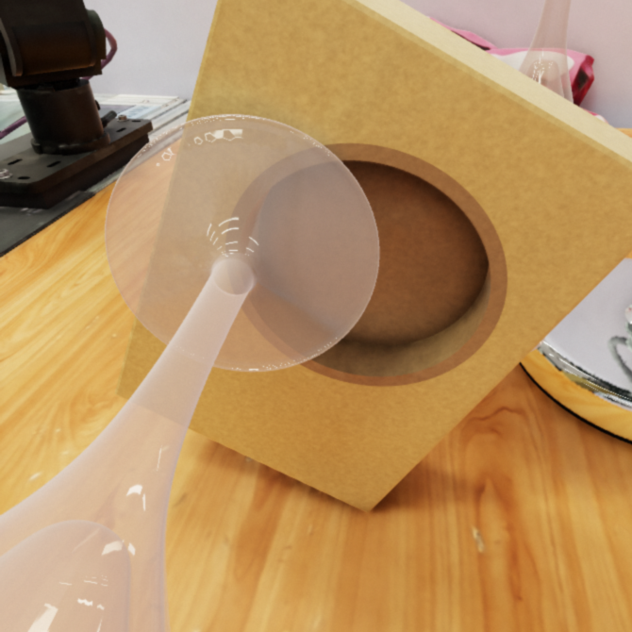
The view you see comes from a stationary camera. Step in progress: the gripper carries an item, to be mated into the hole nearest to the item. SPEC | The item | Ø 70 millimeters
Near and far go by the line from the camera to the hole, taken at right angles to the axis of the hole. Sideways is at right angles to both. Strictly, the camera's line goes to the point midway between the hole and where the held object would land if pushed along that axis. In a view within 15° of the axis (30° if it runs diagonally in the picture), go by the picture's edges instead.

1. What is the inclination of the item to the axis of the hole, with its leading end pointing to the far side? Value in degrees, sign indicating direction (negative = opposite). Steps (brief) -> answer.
If it were straight, the item would be seen about 39° from end-on
It's seen about 23° from end-on
Its tail end leans 39 - 23 = 16° to the near side, so its leading end points to the far side
Answer: 16
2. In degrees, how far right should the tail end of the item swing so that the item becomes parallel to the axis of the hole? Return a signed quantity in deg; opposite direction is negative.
-6
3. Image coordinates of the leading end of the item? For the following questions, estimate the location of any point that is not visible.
(246, 254)
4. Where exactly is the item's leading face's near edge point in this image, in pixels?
(301, 130)
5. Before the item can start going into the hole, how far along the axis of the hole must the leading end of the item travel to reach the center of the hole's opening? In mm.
9.6 mm
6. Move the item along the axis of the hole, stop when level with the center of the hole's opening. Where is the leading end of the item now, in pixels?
(259, 236)
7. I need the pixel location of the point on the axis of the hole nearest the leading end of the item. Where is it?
(353, 302)
